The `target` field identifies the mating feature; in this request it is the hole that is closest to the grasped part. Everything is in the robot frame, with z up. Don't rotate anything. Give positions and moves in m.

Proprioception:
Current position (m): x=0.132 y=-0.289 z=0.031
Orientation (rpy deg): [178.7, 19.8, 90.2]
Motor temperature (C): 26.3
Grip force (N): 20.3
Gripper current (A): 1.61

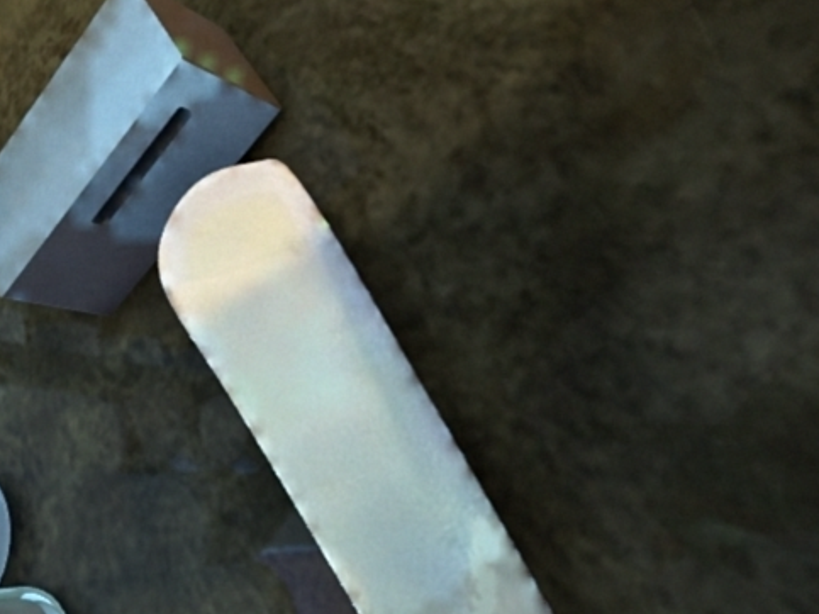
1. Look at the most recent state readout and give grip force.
20.3 N
